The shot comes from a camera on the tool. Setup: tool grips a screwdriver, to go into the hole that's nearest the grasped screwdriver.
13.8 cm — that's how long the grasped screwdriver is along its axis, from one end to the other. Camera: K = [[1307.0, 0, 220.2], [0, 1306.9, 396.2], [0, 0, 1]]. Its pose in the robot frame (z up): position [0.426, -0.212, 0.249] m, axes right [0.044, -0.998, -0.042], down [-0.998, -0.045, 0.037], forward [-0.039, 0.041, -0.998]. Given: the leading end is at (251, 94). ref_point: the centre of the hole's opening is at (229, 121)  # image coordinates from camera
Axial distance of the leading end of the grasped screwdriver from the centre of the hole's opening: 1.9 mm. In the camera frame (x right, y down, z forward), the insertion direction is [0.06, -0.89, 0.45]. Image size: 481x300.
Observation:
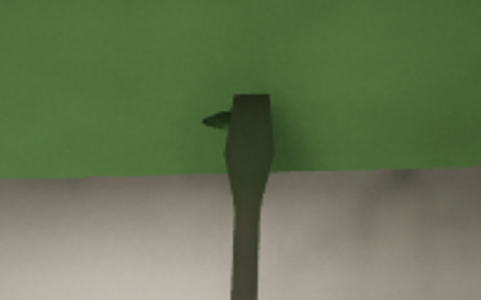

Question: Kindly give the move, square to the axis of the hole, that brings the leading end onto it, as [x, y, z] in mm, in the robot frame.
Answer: [-3.5, 2.6, -6.3]
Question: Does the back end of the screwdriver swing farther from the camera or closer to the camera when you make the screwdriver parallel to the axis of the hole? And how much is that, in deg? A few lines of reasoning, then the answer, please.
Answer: If it were straight, the screwdriver would be seen about 50° from end-on
It's seen about 51° from end-on
Its back end leans 51 - 50 = 1° farther from the camera, so its leading end points closer to the camera
Answer: 1° closer
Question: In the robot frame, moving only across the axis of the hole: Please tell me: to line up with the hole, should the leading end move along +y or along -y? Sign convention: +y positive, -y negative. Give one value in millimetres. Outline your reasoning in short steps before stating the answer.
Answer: Move right ≈ -2.3 mm, along [-0.02, -1.00, -0.04]
Move farther from the camera ≈ 7.3 mm, along [-0.49, 0.04, -0.87]
y: -2.3 × -1.0 + 7.3 × 0.04 = 2.6 mm
Answer: 2.6
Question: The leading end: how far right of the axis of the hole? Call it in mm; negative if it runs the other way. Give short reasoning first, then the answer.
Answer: Leading end at (251, 94), hole at (229, 121)
Gap along the axis ≈ 1.9 mm
Pushed straight in, it lands at (252, 81)
Its miss has a component of 20.1 px right
Scale that way ≈ 8.67 px/mm
Offset = 20.1 / 8.67 = 2.3 mm
Answer: 2.3
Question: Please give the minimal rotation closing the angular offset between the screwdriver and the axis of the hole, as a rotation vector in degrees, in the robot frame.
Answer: [-1, 1, -1]
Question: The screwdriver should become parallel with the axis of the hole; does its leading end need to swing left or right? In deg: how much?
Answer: 1° right
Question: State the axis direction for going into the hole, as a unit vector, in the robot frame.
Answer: [0.87, 0.00, -0.49]
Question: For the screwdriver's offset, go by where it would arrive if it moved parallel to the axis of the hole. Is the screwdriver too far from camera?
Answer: No
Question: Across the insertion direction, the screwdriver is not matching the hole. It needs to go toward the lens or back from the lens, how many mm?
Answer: Back from the lens, 7.3 mm.
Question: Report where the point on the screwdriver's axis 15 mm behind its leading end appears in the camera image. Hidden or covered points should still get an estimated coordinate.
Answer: (247, 207)
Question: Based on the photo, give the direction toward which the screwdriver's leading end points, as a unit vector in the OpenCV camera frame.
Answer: [0.04, -0.90, 0.43]
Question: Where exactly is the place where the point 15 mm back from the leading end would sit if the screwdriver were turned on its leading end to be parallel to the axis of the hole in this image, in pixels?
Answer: (244, 205)
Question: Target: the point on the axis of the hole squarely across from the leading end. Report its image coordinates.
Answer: (228, 134)
